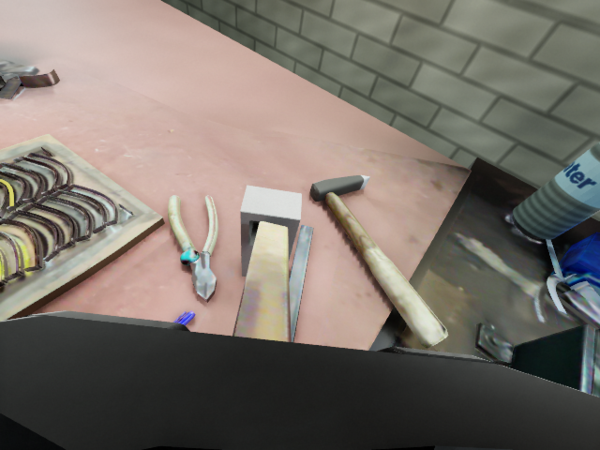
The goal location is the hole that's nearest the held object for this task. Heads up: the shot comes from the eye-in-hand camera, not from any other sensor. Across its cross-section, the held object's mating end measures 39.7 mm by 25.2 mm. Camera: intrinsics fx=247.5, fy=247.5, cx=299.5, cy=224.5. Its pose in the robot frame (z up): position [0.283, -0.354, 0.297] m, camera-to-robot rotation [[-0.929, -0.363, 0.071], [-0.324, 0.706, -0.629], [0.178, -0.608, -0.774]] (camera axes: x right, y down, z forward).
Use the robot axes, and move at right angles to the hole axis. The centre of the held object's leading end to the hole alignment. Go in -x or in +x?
+x
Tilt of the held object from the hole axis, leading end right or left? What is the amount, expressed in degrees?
Left, 0.2°
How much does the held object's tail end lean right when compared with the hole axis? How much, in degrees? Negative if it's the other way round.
0.2
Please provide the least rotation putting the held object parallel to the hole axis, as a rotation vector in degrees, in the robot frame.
[-27, -8, -1]
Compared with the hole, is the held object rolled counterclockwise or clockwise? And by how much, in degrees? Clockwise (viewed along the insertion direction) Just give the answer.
Clockwise, 6.0°
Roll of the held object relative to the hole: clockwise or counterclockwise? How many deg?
Clockwise, 6.0°
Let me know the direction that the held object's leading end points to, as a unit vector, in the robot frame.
[0.26, -0.84, -0.48]
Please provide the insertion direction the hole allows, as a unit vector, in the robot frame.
[0.29, -0.96, 0.00]
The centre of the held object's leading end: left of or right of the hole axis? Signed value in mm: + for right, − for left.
7.0
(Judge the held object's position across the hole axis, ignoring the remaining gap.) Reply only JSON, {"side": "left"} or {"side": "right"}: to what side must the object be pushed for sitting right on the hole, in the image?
{"side": "left"}
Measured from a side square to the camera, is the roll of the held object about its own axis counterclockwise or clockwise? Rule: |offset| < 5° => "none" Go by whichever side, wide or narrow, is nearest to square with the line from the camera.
Clockwise
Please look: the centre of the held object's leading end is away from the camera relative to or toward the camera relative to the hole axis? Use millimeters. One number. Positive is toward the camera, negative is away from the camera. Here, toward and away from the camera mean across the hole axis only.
16.9
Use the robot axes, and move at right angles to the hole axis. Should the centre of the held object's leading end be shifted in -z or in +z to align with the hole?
-z
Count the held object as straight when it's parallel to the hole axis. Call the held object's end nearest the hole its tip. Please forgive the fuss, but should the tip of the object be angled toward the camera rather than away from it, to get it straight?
Yes
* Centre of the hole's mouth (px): (262, 235)
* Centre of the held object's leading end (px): (269, 243)
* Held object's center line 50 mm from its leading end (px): (265, 276)
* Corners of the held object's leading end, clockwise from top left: (260, 220), (288, 226), (277, 264), (250, 259)
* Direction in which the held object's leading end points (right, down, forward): [-0.06, -0.40, 0.92]
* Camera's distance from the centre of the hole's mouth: 24.6 cm
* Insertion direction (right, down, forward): [0.04, -0.78, 0.62]
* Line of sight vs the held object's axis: 27.8°
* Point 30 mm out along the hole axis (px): (258, 262)
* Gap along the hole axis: 19.4 mm
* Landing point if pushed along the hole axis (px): (271, 226)
